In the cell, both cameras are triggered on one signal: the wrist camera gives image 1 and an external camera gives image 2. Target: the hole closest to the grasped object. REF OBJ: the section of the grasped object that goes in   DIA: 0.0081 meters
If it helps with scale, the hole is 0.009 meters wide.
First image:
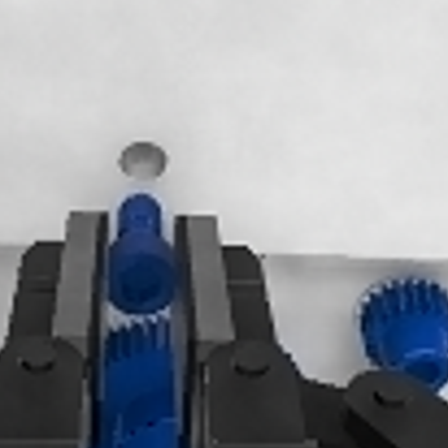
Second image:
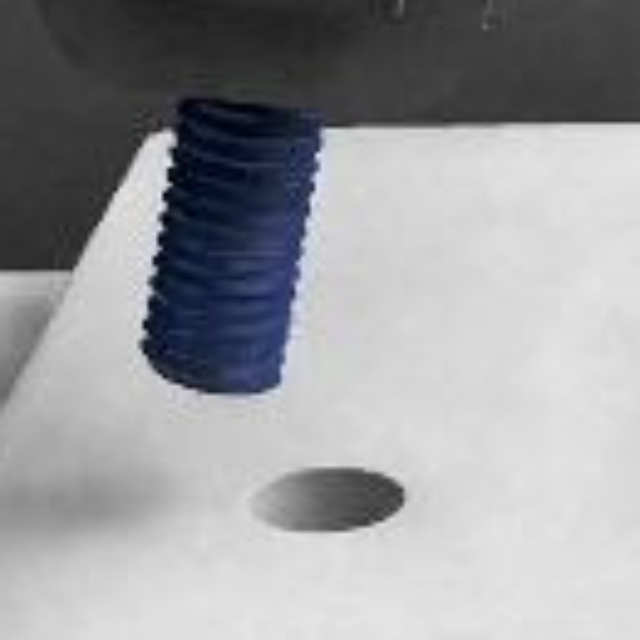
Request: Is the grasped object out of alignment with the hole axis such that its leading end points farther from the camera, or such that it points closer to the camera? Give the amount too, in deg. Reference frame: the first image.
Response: 13° farther
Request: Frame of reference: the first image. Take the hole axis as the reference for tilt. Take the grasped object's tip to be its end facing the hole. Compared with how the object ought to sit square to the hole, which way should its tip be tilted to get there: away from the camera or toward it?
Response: Toward it
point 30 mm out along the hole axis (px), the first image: (139, 263)
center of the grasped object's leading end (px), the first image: (140, 213)
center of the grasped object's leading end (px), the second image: (210, 366)
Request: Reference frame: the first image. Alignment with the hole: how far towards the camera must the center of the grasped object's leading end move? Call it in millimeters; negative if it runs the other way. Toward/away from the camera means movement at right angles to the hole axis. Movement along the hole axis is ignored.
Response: 6
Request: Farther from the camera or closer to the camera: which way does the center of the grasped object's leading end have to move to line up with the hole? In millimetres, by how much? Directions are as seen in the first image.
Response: 6 mm closer
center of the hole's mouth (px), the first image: (143, 162)
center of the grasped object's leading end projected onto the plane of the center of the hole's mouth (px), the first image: (141, 187)
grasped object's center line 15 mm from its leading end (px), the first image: (140, 249)
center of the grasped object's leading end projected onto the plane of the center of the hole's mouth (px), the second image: (219, 497)
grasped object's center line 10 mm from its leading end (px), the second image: (237, 201)
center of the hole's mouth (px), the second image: (325, 497)
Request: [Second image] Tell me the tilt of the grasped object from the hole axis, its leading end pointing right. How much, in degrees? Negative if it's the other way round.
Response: -12
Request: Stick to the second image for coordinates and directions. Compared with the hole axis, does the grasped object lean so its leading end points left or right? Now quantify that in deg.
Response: 12° left
